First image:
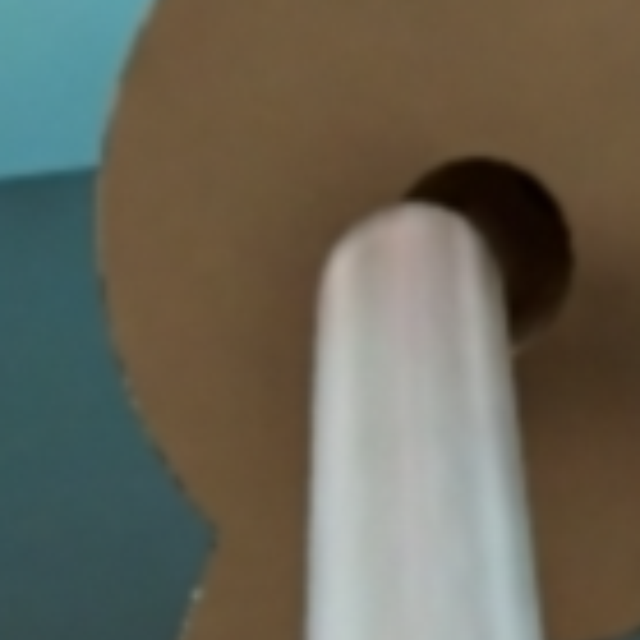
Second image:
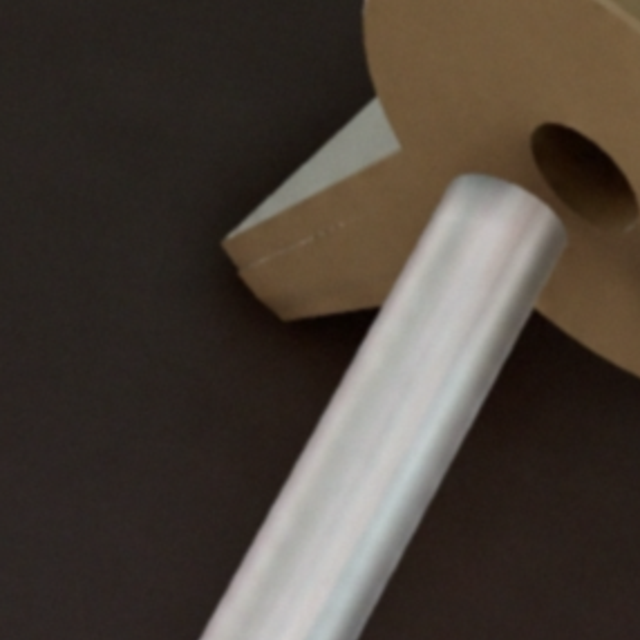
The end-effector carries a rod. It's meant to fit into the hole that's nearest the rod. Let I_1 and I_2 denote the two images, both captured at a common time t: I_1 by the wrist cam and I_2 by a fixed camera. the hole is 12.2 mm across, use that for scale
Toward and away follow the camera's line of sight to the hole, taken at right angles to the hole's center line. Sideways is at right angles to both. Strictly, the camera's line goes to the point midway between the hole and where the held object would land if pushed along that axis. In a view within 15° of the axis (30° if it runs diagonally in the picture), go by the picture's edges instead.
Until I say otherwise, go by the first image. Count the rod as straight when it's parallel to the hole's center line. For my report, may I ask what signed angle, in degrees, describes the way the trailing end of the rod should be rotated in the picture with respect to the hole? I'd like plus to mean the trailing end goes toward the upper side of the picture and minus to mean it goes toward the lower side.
+1.9°
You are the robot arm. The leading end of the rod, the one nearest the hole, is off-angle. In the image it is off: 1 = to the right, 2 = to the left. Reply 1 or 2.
2
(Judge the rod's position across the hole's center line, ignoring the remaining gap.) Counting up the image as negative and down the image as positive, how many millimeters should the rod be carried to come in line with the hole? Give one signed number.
-1 mm
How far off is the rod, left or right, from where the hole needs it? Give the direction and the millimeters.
3 mm left
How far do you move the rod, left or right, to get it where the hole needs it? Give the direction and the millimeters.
3 mm right
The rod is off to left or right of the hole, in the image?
Left
